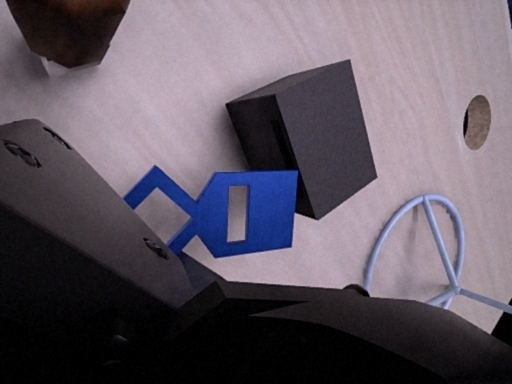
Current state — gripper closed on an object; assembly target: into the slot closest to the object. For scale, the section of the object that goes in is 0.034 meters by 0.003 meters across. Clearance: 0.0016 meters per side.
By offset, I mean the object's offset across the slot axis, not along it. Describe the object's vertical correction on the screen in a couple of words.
Move it up

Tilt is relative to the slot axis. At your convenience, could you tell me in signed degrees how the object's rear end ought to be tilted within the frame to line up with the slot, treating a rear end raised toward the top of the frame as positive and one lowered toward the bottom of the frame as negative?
-25°

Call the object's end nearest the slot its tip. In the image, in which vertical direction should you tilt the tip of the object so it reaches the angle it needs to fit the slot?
Up

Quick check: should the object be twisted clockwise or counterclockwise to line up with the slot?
counterclockwise
